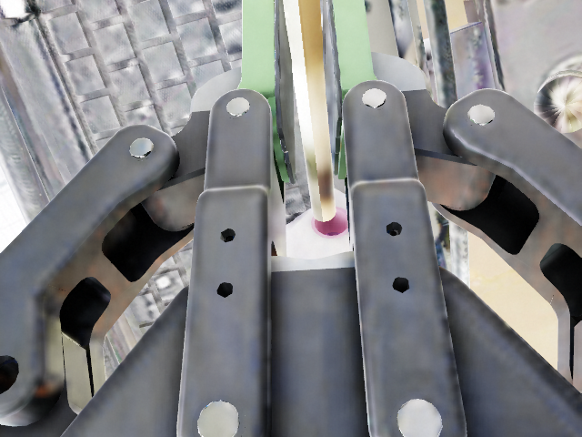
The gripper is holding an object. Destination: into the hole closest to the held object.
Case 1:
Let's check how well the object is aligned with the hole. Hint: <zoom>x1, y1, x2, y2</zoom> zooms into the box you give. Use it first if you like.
<zoom>290, 130, 400, 240</zoom>
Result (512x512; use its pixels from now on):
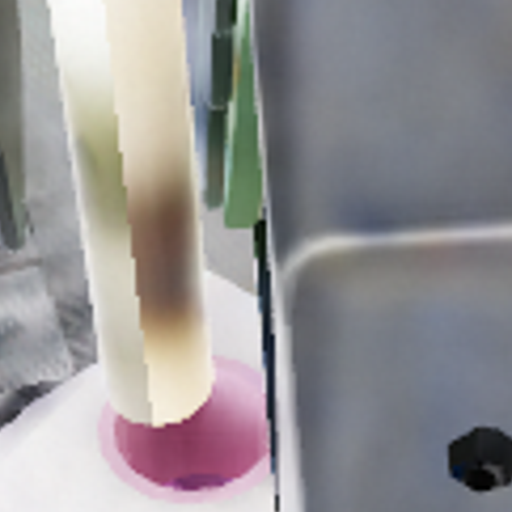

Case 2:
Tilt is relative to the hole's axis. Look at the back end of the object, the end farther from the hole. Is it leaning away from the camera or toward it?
Toward it

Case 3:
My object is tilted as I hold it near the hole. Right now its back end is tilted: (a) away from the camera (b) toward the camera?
b

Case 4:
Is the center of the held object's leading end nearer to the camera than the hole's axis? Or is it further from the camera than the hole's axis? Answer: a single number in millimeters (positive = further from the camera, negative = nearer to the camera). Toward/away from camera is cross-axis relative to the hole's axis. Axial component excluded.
0.1
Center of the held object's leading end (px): (158, 380)
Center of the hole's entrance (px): (193, 427)
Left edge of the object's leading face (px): (103, 386)
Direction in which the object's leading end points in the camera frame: [0.11, 0.58, 0.80]
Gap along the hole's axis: 6.2 mm
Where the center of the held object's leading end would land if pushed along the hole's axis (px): (163, 428)
